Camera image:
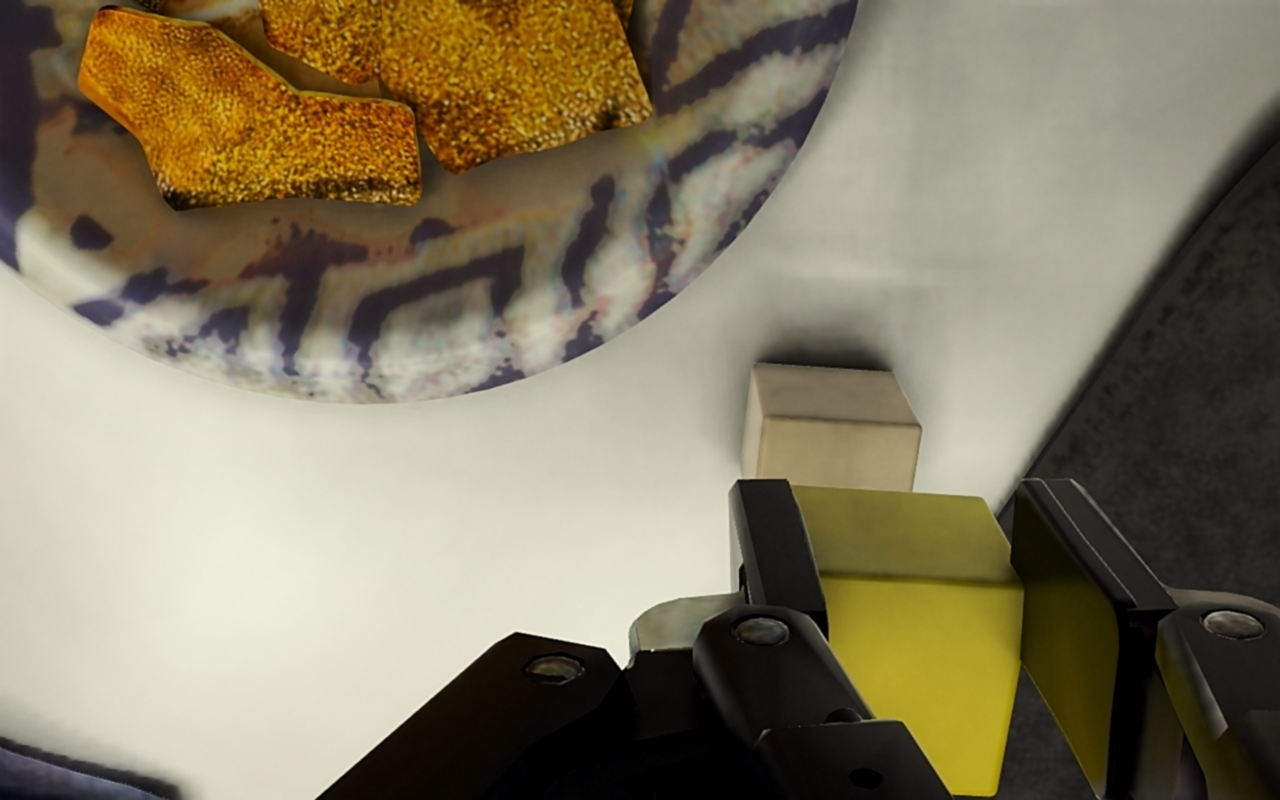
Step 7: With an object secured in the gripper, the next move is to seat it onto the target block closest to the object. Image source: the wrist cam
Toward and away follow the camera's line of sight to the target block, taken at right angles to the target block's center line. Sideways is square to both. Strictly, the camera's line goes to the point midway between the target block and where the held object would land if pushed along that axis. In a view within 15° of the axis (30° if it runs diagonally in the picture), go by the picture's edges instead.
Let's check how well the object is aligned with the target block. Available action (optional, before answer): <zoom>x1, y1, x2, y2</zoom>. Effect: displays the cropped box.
<zoom>610, 290, 1040, 720</zoom>
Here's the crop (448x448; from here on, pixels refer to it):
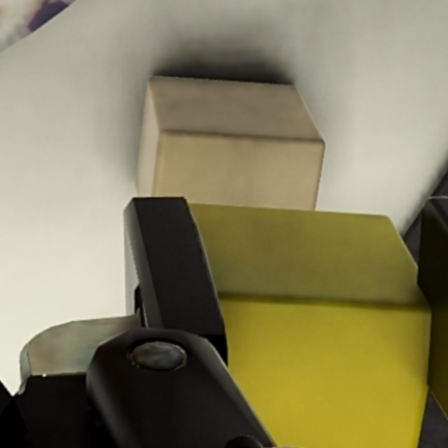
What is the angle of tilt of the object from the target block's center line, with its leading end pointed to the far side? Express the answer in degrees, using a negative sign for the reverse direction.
1
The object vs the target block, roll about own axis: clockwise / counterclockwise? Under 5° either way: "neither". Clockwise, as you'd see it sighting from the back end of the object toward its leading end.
neither
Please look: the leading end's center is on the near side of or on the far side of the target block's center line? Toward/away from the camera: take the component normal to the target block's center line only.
Near side
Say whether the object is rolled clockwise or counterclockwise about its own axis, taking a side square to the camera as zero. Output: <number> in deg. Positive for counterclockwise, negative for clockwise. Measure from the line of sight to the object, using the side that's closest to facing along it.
-27
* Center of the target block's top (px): (235, 199)
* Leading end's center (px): (263, 307)
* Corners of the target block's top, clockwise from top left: (159, 130), (328, 141), (308, 266), (144, 256)
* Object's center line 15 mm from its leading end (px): (284, 360)
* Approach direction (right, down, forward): [-0.03, -0.33, 0.94]
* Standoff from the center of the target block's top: 42.8 mm
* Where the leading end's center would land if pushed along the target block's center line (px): (216, 185)
